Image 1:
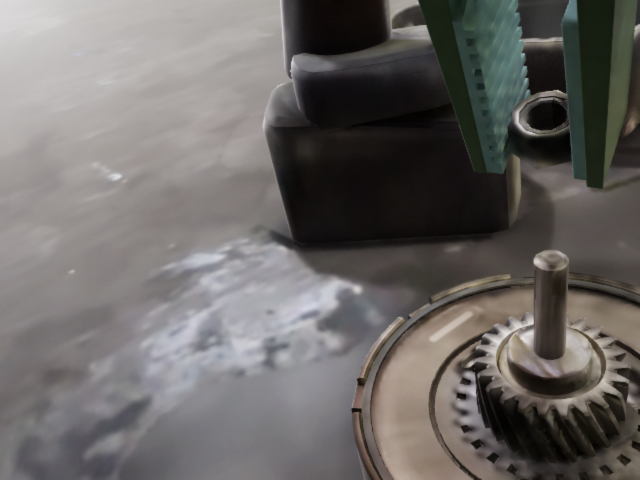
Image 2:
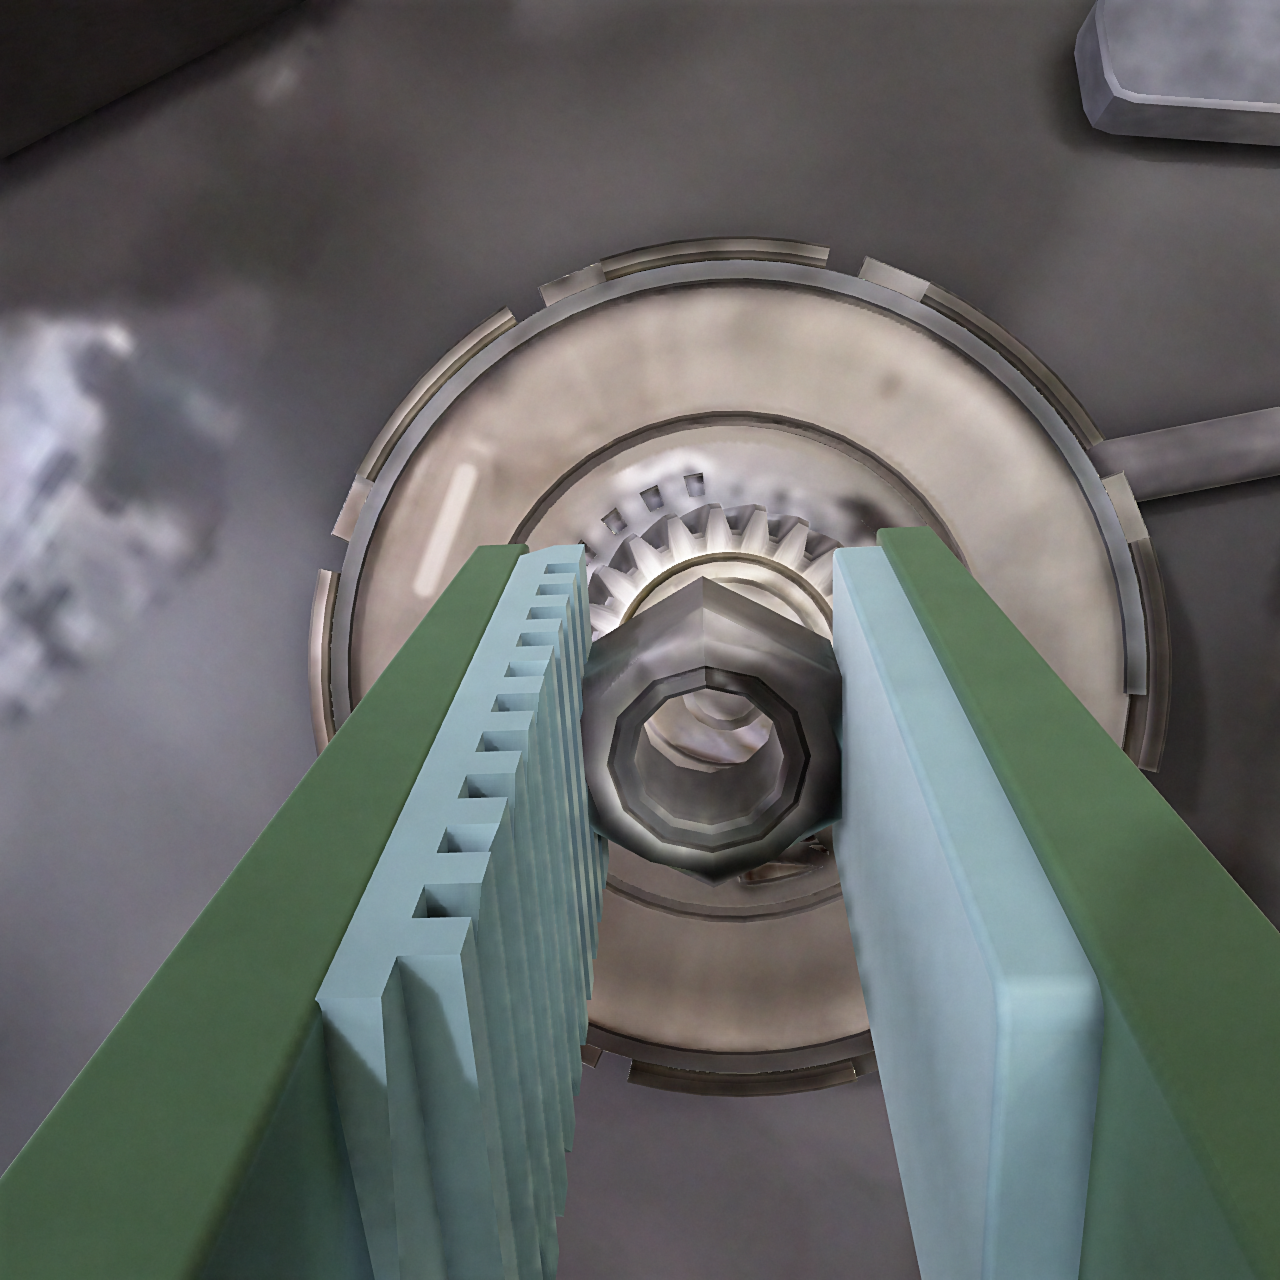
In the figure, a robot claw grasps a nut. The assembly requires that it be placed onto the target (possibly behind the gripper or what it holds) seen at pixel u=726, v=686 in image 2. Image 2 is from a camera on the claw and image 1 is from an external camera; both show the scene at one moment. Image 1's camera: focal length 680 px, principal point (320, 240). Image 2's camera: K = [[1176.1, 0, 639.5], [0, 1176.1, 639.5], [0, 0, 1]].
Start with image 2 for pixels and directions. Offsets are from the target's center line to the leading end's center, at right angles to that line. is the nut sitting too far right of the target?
no

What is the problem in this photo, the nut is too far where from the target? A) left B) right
A

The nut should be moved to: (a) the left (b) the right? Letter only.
b

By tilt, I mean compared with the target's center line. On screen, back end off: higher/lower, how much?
Lower, 18°

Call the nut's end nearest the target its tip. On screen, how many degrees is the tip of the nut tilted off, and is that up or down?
18°, up

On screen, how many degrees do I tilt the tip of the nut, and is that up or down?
18°, down
